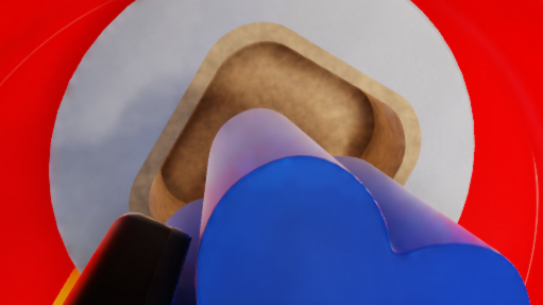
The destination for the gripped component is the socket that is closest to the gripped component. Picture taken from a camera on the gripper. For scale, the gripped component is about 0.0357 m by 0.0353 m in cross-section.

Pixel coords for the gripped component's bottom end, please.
(276, 225)

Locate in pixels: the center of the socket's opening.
(285, 171)

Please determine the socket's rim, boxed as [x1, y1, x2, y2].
[128, 21, 424, 301]

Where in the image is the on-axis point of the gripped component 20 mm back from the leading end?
(295, 280)

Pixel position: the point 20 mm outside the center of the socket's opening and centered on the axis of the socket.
(308, 224)

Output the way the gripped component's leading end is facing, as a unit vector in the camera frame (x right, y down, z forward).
[-0.21, -0.03, 0.98]

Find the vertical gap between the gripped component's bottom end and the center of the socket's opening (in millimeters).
3.1 mm

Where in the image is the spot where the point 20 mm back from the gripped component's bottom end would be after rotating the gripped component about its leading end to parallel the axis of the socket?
(297, 297)

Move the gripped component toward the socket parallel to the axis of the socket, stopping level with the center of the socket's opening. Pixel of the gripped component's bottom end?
(274, 217)

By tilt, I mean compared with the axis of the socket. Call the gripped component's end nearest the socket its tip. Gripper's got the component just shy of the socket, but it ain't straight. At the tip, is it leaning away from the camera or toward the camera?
Away

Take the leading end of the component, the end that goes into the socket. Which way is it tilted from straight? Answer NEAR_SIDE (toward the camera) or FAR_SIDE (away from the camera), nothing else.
FAR_SIDE

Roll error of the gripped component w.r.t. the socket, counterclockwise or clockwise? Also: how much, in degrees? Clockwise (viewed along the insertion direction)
Clockwise, 1 degree

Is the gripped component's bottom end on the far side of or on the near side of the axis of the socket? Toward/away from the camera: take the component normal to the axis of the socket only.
Far side

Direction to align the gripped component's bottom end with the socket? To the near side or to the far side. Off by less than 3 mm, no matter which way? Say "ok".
Near side
